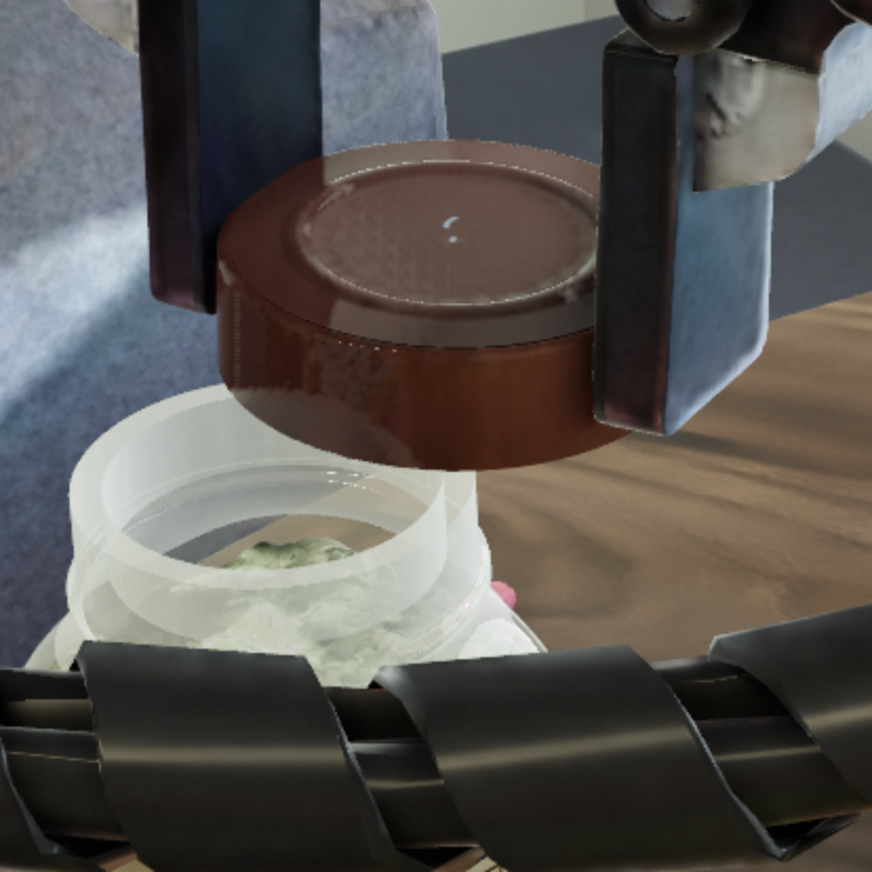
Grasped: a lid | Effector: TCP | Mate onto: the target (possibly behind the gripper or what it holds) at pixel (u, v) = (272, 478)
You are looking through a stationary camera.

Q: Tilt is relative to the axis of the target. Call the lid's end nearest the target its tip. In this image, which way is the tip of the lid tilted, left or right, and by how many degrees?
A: Left, 3 degrees
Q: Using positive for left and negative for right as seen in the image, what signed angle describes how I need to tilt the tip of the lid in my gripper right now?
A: -3°
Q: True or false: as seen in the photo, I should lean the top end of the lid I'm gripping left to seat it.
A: True
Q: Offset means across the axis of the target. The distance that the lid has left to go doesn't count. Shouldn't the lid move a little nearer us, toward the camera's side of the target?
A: Yes
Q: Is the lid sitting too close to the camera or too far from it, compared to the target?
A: Too far
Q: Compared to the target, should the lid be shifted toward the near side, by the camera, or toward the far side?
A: Toward the near side, 15.4 mm.
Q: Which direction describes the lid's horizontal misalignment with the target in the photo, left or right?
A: Right
